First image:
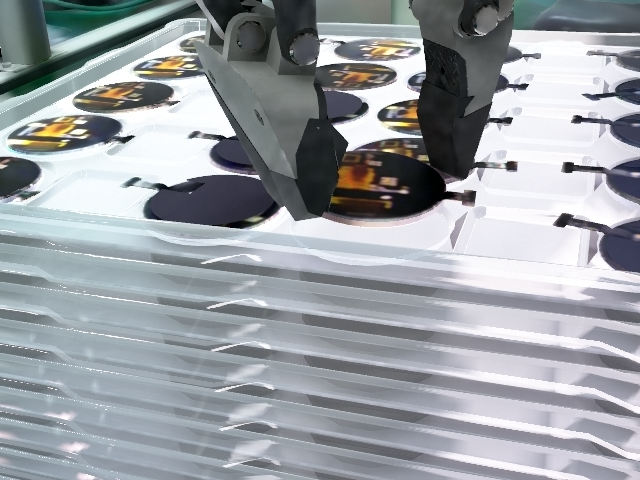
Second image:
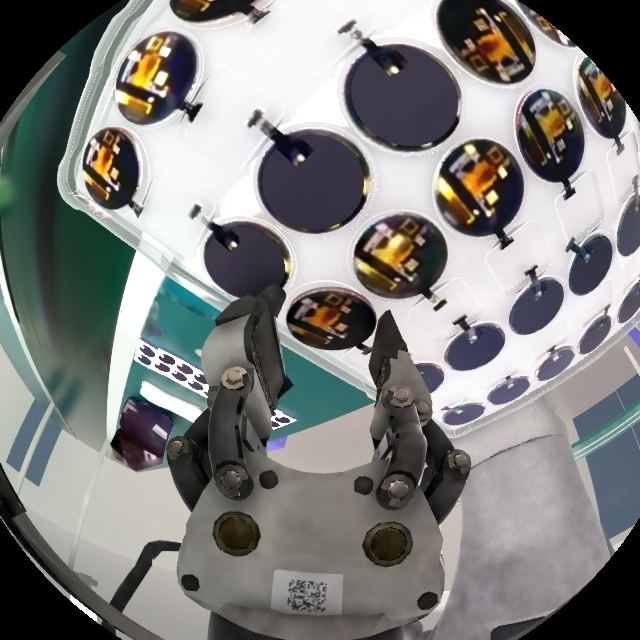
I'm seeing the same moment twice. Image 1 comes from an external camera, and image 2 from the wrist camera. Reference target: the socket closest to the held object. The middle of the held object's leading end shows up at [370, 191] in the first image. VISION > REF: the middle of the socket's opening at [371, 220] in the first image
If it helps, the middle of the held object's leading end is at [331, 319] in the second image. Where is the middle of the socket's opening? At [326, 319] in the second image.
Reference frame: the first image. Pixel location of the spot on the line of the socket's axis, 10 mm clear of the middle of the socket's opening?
[370, 189]
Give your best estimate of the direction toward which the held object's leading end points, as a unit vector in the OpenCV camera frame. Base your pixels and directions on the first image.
[-0.01, 0.85, 0.52]
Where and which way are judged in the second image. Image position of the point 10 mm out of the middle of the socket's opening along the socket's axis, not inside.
[325, 332]
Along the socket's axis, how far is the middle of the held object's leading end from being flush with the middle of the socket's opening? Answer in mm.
6.7 mm
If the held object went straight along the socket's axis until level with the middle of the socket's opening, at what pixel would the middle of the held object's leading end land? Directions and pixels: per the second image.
[331, 311]
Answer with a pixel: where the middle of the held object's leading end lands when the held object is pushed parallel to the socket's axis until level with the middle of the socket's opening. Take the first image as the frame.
[370, 211]
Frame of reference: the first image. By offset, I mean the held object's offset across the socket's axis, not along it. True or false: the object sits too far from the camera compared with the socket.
True
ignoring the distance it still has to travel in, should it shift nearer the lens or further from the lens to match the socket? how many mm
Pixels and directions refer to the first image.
nearer the lens, 6.7 mm
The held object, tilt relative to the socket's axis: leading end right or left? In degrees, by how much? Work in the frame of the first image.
3° left
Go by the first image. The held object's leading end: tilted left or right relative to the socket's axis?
Left
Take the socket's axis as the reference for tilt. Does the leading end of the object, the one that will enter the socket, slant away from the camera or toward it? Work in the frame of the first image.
away
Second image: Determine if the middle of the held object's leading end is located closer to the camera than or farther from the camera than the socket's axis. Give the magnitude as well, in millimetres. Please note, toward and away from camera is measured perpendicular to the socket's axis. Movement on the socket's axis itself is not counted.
6.1 mm closer
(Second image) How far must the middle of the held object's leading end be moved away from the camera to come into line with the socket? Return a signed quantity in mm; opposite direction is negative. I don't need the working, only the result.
+6.1
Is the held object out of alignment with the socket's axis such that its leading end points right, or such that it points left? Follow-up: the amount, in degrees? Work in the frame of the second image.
1° left
